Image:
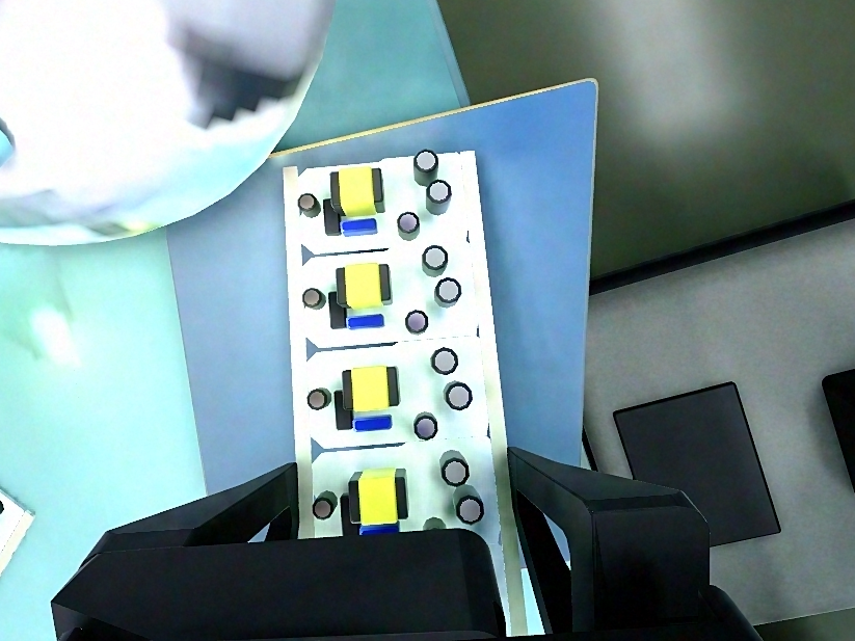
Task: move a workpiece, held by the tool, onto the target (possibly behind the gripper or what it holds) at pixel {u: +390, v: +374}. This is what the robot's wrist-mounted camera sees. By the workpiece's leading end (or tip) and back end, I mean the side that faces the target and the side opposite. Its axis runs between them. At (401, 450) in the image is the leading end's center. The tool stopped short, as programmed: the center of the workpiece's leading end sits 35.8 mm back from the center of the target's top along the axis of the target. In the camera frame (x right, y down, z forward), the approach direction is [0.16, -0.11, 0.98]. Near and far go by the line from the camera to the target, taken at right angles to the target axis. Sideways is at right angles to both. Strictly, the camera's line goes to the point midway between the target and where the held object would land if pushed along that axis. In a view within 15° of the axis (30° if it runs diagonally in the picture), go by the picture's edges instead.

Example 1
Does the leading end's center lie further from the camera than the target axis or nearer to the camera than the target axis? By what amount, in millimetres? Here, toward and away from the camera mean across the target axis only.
6.9 mm further
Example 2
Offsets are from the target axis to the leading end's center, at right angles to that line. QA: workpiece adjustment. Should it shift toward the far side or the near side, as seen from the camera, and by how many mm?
Near side, 6.9 mm
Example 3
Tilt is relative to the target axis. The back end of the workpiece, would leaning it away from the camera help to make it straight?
Yes
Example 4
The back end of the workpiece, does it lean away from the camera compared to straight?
No
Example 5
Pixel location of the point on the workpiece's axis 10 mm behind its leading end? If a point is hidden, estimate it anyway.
(400, 455)
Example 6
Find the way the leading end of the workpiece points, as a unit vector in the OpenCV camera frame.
[0.03, 0.20, 0.98]
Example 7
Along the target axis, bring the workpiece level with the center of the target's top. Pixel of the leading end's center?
(416, 405)
